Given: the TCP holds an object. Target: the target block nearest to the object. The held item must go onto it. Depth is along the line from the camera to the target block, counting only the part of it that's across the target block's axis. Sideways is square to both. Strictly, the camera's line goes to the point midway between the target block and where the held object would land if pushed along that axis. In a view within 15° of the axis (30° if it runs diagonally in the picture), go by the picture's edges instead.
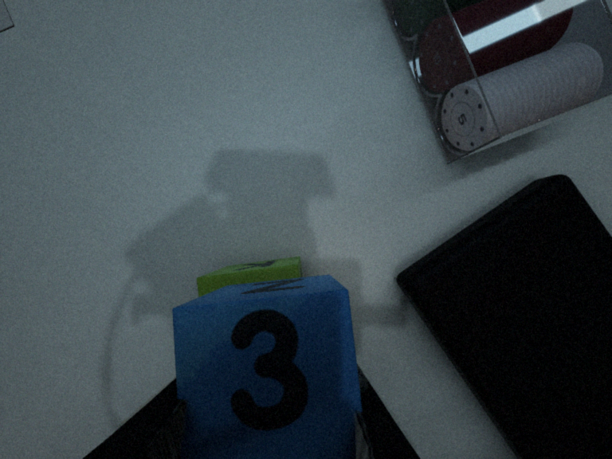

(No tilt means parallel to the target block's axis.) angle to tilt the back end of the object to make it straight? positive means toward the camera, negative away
-3.9°
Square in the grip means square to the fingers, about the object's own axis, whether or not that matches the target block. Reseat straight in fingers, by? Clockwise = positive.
+8.6°
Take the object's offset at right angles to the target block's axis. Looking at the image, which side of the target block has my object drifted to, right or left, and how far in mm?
Right, 15.6 mm
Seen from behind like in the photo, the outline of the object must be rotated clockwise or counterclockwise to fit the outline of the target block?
counterclockwise
